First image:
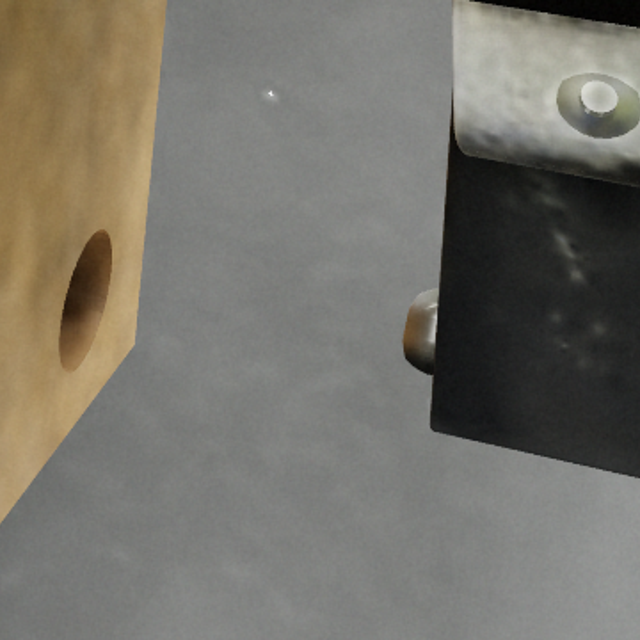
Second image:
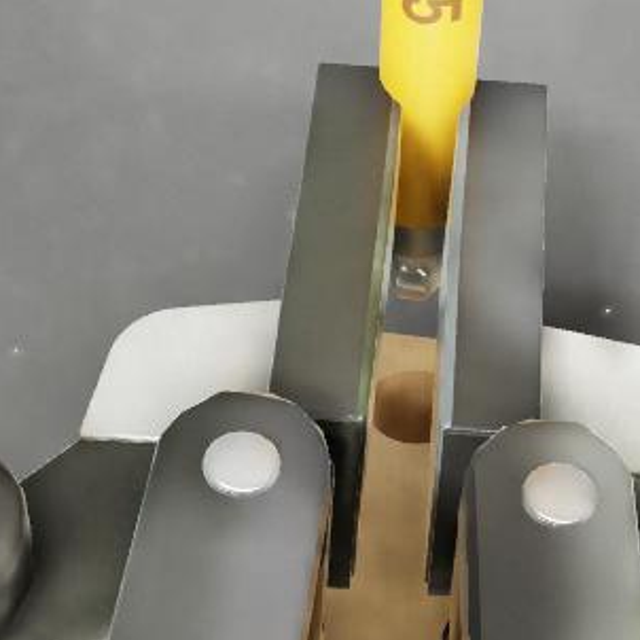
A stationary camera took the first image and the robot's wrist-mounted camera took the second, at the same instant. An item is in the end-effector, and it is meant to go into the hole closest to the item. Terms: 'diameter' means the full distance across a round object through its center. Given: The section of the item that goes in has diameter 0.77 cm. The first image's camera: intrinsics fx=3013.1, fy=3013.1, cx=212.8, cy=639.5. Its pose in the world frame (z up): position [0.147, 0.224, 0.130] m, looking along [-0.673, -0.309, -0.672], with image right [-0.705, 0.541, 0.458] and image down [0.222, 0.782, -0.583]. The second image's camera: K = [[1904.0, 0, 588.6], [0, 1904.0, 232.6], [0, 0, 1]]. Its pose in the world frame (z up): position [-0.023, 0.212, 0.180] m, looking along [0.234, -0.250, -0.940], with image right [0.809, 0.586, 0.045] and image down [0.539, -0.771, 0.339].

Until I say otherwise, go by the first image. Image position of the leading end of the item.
x=410, y=326
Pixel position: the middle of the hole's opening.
x=86, y=301
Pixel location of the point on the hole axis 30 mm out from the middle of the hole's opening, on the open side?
x=531, y=415
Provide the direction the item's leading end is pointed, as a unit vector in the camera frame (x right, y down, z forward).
[-0.94, -0.22, 0.25]
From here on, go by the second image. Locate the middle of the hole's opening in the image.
x=415, y=406
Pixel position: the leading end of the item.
x=414, y=284
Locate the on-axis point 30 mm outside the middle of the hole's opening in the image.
x=426, y=185
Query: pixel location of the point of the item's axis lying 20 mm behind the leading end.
x=423, y=125
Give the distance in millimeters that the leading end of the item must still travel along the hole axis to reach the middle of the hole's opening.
21 mm
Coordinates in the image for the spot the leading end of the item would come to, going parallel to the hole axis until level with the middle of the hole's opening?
x=406, y=436
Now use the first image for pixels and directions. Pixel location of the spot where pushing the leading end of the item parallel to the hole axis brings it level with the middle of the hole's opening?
x=92, y=245
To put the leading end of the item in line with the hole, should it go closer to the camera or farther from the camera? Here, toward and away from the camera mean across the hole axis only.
farther
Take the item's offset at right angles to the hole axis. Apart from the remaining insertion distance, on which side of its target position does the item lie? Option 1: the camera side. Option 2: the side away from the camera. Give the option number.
1
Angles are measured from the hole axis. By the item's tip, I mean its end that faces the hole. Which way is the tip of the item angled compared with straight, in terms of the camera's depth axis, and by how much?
Away from the camera, 2.4°
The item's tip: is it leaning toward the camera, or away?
away
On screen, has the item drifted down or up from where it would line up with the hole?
Up
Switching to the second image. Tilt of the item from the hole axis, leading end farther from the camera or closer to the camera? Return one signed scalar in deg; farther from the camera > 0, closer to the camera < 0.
3.3
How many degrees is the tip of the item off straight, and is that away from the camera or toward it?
3.3°, away from the camera
